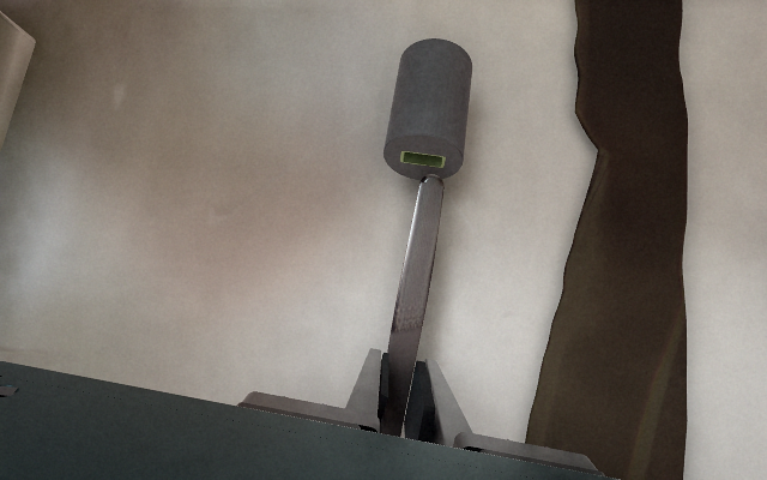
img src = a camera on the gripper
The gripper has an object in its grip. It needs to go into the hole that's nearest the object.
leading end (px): (433, 174)
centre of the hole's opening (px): (422, 159)
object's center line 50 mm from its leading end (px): (413, 301)
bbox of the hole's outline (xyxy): [402, 151, 443, 167]
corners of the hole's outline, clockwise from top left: (403, 151), (443, 157), (441, 167), (402, 161)
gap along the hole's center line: 1.3 mm
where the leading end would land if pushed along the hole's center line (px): (433, 171)
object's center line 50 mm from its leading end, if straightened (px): (417, 297)

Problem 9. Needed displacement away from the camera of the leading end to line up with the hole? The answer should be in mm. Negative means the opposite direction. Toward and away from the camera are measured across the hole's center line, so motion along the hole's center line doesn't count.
-7.0

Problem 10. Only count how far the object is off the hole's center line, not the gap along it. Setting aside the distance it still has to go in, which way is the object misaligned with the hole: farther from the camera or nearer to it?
Farther

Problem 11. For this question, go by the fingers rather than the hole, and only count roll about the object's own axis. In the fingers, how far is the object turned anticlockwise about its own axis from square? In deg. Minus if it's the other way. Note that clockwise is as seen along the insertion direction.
1

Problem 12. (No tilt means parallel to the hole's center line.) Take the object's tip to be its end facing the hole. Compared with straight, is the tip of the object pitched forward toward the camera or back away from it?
The tip is pitched forward toward the camera.

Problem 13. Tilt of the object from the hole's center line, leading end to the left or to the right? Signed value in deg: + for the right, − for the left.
1
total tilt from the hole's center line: 9°
